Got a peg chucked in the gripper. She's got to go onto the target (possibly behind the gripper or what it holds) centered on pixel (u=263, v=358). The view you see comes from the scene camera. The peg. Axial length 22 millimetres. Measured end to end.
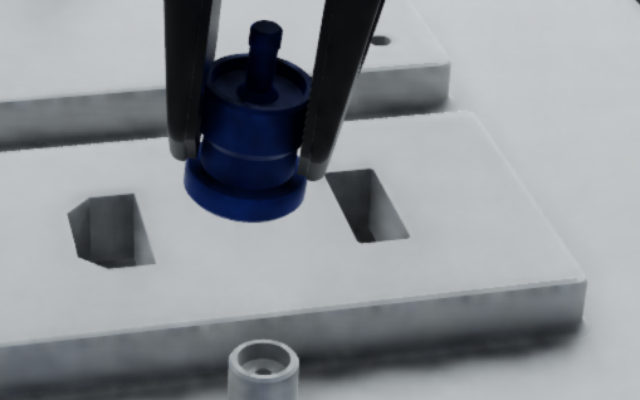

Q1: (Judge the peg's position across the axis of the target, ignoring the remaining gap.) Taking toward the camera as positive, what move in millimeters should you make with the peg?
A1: 8 mm
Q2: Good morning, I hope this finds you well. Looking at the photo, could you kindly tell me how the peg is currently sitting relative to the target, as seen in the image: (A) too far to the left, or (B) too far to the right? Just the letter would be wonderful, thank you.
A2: A
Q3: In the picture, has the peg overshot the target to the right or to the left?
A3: It has overshot to the left.
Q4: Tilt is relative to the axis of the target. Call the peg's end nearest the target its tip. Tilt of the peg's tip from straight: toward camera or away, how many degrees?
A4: Away, 3°
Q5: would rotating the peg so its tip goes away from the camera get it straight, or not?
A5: no
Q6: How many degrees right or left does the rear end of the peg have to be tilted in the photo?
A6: 6° left.
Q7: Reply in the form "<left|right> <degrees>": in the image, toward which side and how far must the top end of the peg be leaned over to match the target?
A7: left 6
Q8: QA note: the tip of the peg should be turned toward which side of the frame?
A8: Right
